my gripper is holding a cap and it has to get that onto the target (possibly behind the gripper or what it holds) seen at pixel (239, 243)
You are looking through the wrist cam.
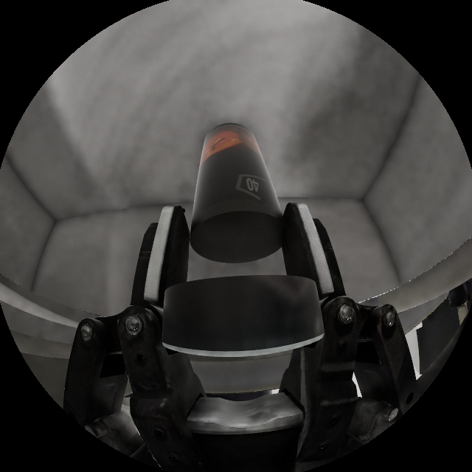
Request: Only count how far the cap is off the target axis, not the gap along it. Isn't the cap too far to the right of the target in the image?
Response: No

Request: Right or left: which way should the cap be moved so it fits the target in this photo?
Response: right

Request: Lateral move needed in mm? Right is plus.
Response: 1 mm

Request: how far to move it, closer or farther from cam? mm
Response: farther, 14 mm

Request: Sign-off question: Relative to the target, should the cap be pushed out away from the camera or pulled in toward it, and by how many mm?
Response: Out away from the camera, 14 mm
